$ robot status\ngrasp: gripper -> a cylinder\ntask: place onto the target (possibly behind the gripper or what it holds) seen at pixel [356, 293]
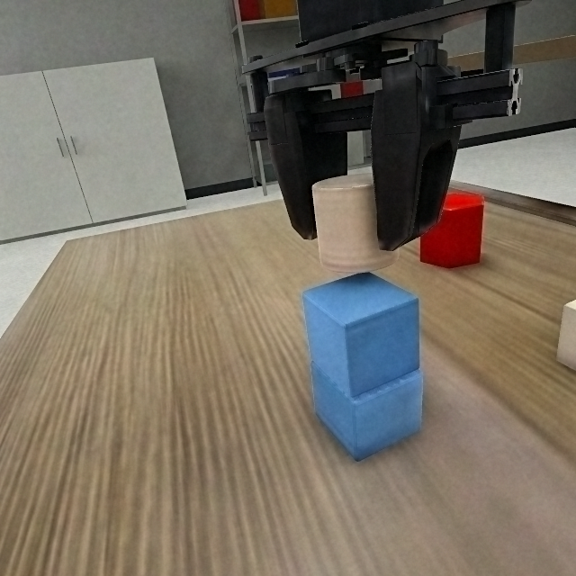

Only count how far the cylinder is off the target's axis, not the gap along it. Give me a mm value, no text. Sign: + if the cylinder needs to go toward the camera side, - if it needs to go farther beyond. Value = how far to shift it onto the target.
19.6
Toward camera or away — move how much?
19.6 mm toward the camera.
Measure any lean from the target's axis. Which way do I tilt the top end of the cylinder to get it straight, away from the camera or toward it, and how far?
Toward the camera, 3 degrees
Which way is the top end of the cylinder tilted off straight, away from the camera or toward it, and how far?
Away from the camera, 3 degrees
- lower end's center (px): [359, 260]
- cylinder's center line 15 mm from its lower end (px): [356, 220]
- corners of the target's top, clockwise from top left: [299, 290], [366, 268], [421, 296], [344, 324]
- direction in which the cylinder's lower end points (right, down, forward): [0.14, 0.92, 0.37]
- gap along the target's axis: 3.9 mm
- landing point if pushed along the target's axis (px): [359, 269]
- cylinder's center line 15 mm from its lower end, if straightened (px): [356, 221]
